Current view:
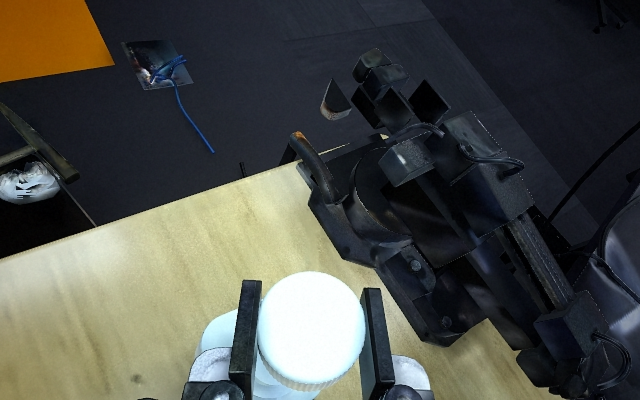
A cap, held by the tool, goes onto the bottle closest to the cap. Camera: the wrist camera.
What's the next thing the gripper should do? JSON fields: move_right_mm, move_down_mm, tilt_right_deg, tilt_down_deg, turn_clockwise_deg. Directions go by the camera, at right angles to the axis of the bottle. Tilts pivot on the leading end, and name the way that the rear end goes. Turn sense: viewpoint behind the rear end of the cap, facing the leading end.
{"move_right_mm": -4.9, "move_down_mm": 2.8, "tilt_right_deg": 14, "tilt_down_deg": 5, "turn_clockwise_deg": 0}
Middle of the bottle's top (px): (276, 352)
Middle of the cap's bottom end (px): (308, 336)
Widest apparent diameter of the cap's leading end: 105 px
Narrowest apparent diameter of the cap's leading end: 101 px
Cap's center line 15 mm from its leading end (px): (310, 326)
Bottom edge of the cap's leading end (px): (307, 392)
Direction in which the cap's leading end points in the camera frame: [-0.08, 0.53, 0.84]
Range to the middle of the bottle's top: 19.4 cm
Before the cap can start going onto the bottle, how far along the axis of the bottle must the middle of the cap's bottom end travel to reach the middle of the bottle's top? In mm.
Can't tell exactly from nearly end-on: roughly 21 to 42 mm. A side view would settle it.
